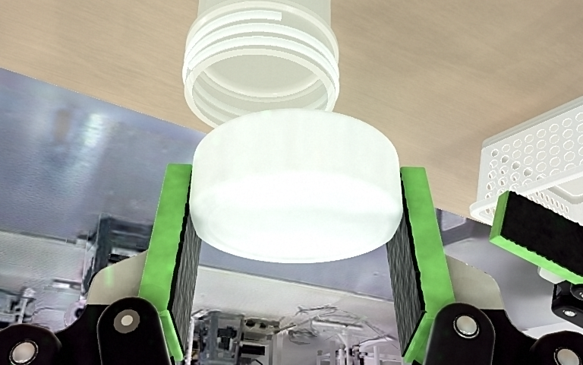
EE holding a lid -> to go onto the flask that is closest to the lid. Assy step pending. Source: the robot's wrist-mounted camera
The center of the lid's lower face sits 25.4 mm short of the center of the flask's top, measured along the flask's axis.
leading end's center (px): [295, 166]
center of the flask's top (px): [259, 99]
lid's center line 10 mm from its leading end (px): [295, 199]
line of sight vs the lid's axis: 60 deg
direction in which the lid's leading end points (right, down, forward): [0.01, -0.88, 0.47]
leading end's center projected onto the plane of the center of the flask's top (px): [296, 89]
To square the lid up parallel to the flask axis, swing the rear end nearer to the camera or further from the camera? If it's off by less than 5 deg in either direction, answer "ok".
ok
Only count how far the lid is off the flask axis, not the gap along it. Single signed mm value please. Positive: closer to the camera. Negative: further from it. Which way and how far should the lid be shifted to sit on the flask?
-5
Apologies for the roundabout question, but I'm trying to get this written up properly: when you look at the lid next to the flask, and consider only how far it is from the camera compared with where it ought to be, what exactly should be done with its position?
Move it farther from the camera
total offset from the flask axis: 12 mm
